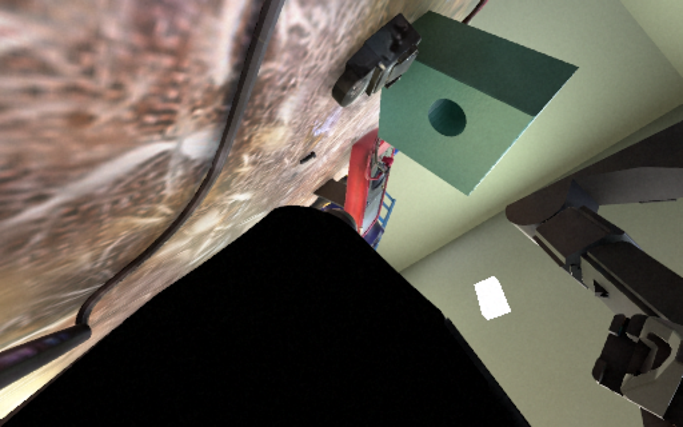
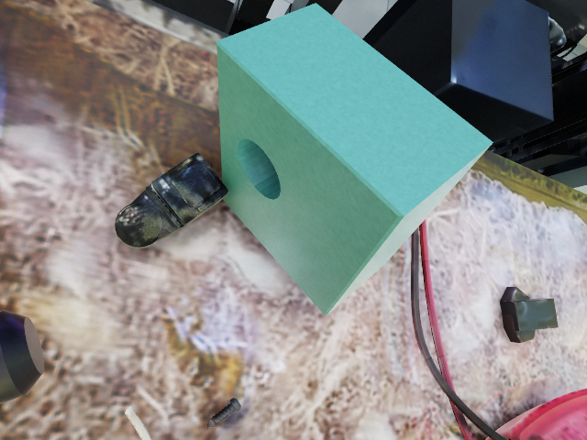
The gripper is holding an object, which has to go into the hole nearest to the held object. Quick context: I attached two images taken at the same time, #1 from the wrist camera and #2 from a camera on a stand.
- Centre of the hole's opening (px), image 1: [446, 118]
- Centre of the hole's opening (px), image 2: [258, 170]
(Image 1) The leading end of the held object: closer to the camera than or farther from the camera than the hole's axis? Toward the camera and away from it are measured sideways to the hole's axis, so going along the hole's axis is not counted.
Farther
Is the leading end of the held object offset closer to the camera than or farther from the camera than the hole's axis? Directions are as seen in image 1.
Farther
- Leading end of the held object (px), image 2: [34, 344]
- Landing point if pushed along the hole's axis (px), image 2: [274, 191]
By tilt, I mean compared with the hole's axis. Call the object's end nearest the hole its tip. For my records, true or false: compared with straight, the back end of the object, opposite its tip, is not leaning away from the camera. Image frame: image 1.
True
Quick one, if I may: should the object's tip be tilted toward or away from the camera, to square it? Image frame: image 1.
Toward
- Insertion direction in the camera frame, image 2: [0.74, -0.52, 0.42]
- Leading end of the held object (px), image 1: [344, 219]
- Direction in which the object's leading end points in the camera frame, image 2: [0.85, -0.26, 0.45]
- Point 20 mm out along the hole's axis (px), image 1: [421, 142]
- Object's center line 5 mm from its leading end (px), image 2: [8, 354]
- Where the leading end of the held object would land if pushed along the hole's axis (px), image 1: [438, 128]
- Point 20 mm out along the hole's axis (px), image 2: [203, 202]
